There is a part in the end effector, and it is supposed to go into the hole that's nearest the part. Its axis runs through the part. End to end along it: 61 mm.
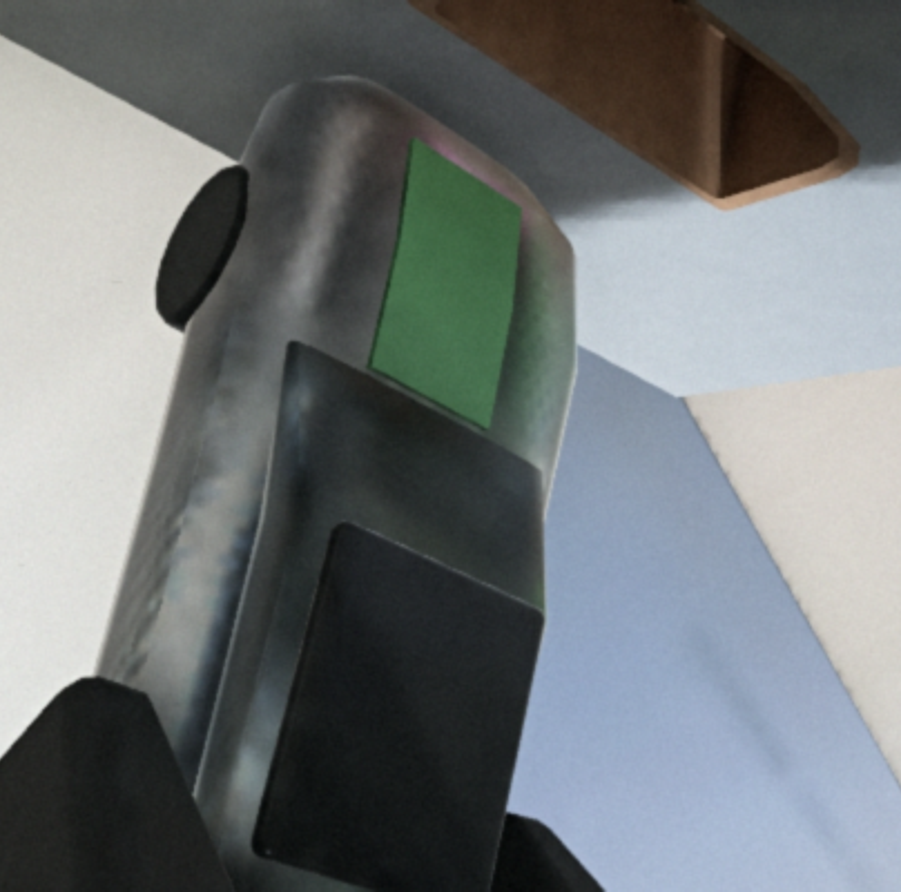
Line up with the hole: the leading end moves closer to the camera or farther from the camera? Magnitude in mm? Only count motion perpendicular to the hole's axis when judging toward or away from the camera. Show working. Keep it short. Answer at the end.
Leading end at [436, 141], hole at [660, 82]
Gap along the axis ≈ 4.8 mm
Pushed straight in, it lands at [453, 69]
Its miss has a component of 28.0 px farther from the camera
Scale that way ≈ 8.71 px/mm
Offset = 28.0 / 8.71 = 3.2 mm
=> closer, 3.2 mm
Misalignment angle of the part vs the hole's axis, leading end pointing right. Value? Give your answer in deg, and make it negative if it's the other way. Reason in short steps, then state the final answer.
Leading end at [436, 141]
30 mm back along its center line: [312, 636]
If it were straight, that would be at [320, 644]
The difference has a component of 6.8 px left
At about 19.05 px/mm, that's 6.8 / 19.05 = 0.4 mm
Its tail end leans asin(0.4 / 30) = 1° that way, so its leading end points right
=> 1
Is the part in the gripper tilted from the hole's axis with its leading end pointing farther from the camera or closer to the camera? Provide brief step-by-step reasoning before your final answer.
If it were straight, the part would be seen about 64° from end-on
It's seen about 60° from end-on
Its tail end leans 64 - 60 = 4° closer to the camera, so its leading end points farther from the camera
=> farther
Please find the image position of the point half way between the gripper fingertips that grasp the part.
[255, 820]
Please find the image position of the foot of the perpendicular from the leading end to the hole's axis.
[646, 157]
